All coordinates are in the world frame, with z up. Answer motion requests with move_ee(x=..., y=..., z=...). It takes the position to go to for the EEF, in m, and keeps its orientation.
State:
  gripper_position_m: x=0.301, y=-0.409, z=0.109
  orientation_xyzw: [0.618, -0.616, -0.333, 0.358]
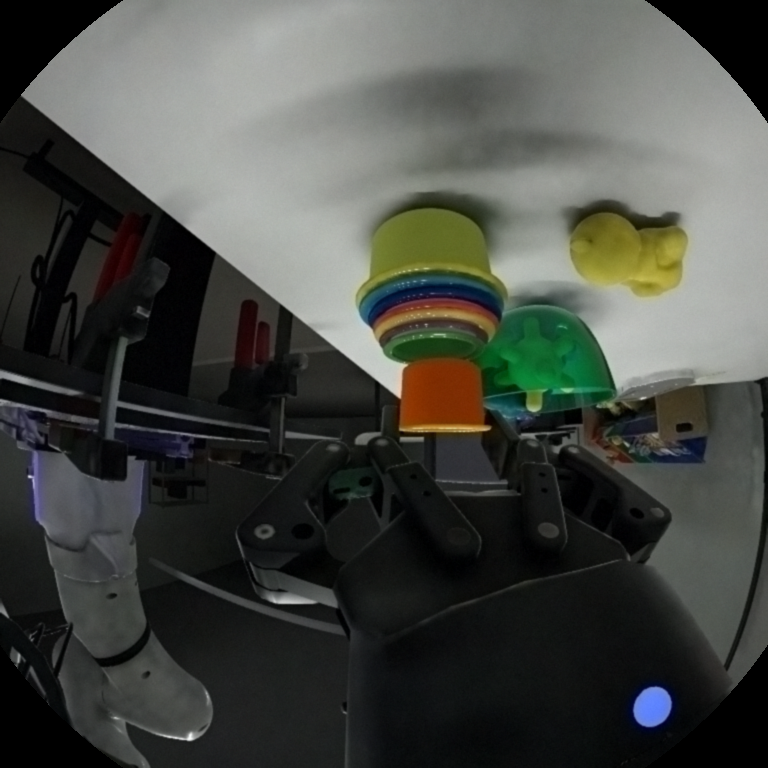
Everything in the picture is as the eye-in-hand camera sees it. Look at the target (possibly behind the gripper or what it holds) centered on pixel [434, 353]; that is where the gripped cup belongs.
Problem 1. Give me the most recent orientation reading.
[0.618, -0.616, -0.333, 0.358]

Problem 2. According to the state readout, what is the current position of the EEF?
x=0.301, y=-0.409, z=0.109
